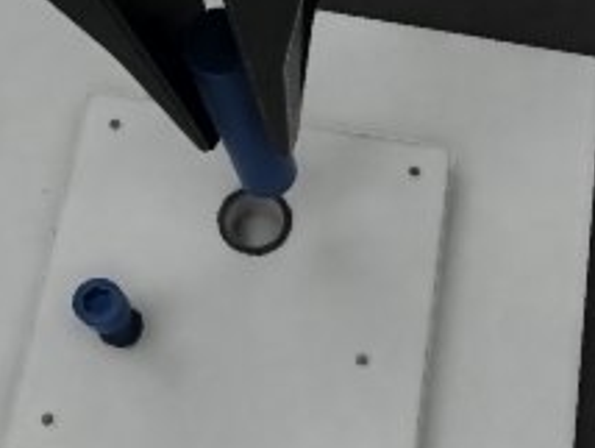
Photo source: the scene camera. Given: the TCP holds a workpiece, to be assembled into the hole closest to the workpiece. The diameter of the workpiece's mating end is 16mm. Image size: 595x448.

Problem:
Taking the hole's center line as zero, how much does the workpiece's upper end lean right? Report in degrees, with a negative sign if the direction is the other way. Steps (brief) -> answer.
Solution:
Lower end at x=267, y=171
30 mm back along its center line: x=244, y=103
If it were straight, that would be at x=254, y=102
The difference has a component of 9.8 px left
At about 4.46 px/mm, that's 9.8 / 4.46 = 2.2 mm
Its upper end leans asin(2.2 / 30) = 4° that way, so its lower end points right
Answer: -4

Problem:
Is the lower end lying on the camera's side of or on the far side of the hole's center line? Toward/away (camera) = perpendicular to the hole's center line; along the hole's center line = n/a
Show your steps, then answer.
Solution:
Lower end at x=267, y=171, hole at x=254, y=219
Gap along the axis ≈ 19.9 mm
Pushed straight in, it lands at x=274, y=206
Its miss has a component of 8.8 px away from the camera
Scale that way ≈ 3.16 px/mm
Offset = 8.8 / 3.16 = 2.8 mm
Answer: far side
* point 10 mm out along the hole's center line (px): x=250, y=203
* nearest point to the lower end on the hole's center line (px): x=245, y=185
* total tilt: 4°
